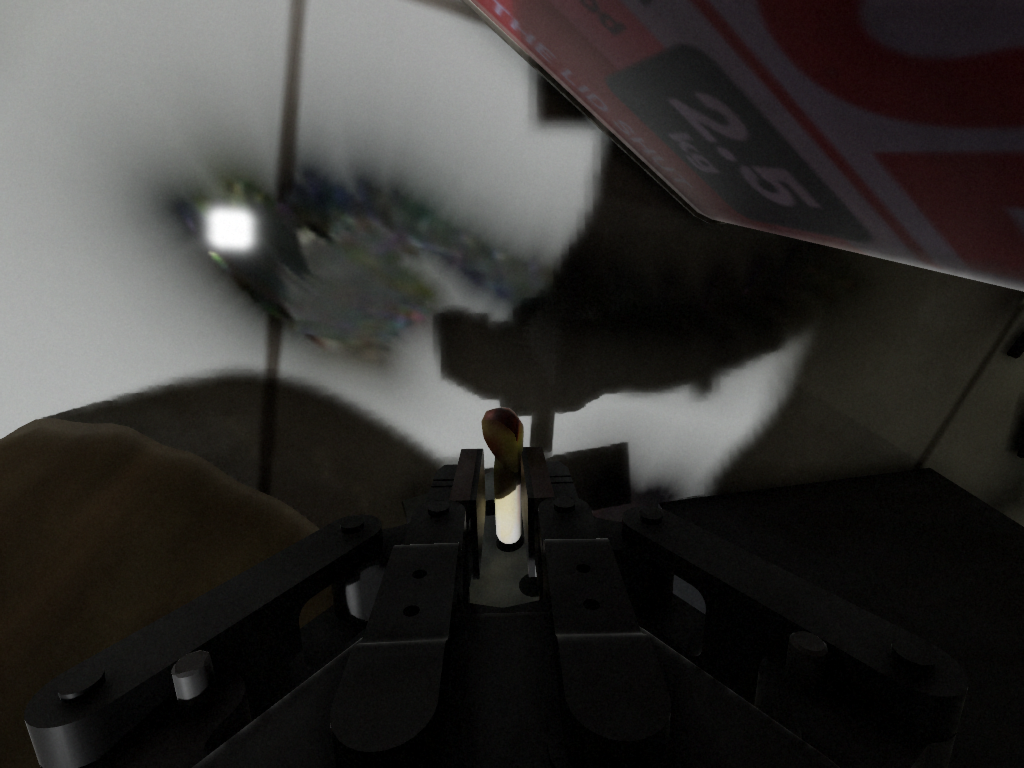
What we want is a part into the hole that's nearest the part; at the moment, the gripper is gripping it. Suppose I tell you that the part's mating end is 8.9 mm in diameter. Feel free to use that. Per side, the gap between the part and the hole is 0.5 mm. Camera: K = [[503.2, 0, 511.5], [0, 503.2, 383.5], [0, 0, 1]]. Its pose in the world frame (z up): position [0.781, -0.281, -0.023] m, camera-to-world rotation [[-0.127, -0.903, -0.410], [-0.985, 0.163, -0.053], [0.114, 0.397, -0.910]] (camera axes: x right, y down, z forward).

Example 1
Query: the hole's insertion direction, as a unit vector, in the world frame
[-1.00, 0.00, 0.00]

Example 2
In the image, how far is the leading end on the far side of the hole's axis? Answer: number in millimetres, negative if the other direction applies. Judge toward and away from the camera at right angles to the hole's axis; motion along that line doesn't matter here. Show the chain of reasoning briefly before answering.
Leading end at (509, 535), hole at (510, 541)
Gap along the axis ≈ 2.4 mm
Pushed straight in, it lands at (509, 540)
Its miss has a component of 1.2 px away from the camera
Scale that way ≈ 1.96 px/mm
Offset = 1.2 / 1.96 = 0.6 mm
Answer: 0.6

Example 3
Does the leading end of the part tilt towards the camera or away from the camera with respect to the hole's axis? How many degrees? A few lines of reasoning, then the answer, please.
Leading end at (509, 535)
50 mm back along its center line: (505, 426)
If it were straight, that would be at (488, 409)
The difference has a component of 15.4 px towards the camera
At about 1.54 px/mm, that's 15.4 / 1.54 = 10.0 mm
Its tail end leans asin(10.0 / 50) = 12° that way, so its leading end points away from the camera
Answer: Away, 12°

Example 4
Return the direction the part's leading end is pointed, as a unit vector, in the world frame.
[-0.98, 0.09, -0.20]

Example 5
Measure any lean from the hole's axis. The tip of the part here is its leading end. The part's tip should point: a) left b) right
b

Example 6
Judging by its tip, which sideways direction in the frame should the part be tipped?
Right
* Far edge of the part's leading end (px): (507, 525)
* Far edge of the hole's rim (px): (508, 532)
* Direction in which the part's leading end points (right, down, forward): [0.02, 0.82, 0.58]
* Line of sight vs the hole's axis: 49°
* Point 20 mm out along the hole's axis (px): (502, 495)
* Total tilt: 13°
